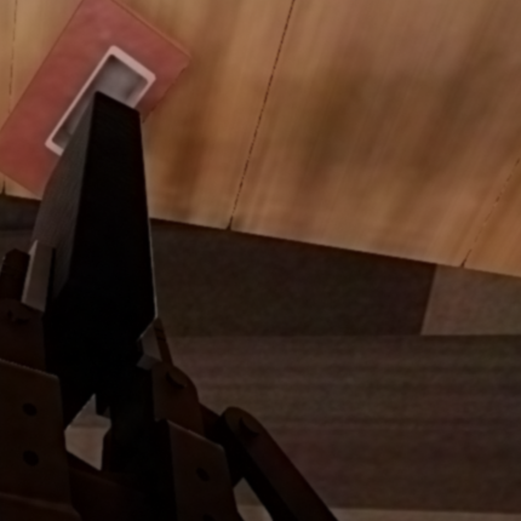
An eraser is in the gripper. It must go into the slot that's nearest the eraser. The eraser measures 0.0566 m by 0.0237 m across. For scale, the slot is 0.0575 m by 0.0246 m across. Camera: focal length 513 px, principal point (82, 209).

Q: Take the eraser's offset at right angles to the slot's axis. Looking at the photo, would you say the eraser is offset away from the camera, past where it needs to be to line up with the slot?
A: Yes
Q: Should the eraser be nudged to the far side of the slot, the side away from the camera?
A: No
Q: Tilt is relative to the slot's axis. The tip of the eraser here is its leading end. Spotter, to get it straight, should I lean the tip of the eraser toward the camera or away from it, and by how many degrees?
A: Away from the camera, 5°
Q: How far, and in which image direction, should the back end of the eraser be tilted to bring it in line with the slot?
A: 3° to the left
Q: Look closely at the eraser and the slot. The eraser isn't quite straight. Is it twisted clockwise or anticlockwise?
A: anticlockwise
